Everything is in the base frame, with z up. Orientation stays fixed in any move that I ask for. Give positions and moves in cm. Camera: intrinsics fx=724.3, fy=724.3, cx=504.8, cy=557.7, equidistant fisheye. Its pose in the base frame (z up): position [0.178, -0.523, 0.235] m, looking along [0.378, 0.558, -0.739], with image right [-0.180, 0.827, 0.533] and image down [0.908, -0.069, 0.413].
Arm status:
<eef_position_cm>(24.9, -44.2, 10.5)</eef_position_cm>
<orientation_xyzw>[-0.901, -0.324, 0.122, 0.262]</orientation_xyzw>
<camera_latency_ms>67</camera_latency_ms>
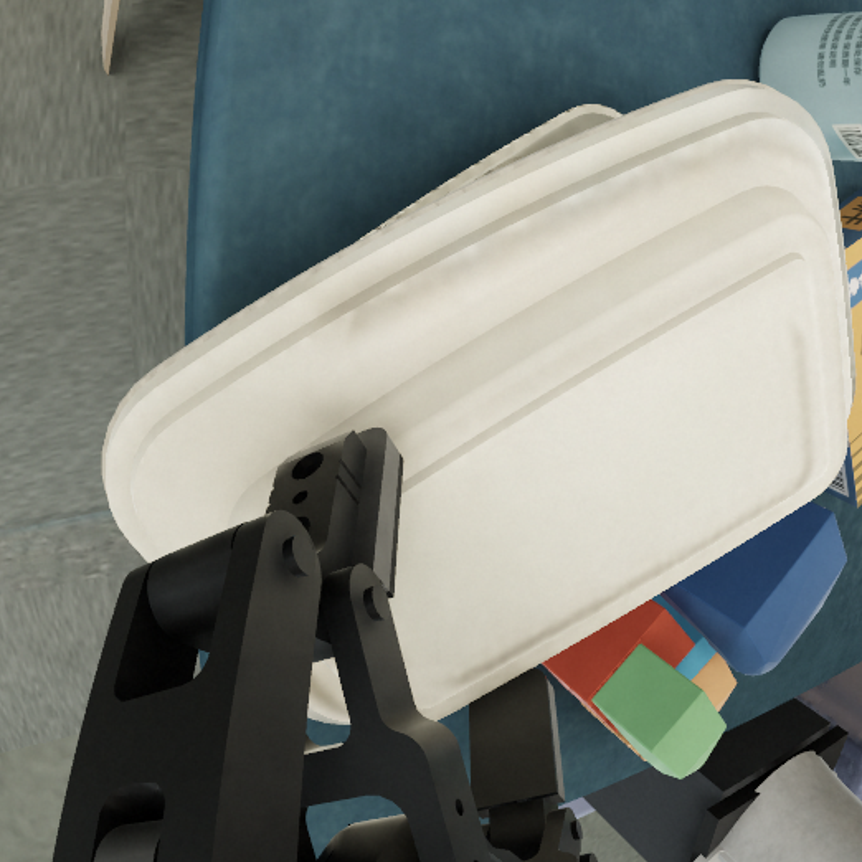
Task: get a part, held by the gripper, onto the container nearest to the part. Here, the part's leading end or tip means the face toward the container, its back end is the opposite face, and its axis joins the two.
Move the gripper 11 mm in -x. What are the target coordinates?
(23.8, -44.2, 10.5)

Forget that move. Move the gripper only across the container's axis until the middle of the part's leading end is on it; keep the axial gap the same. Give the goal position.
(24.9, -43.7, 10.5)
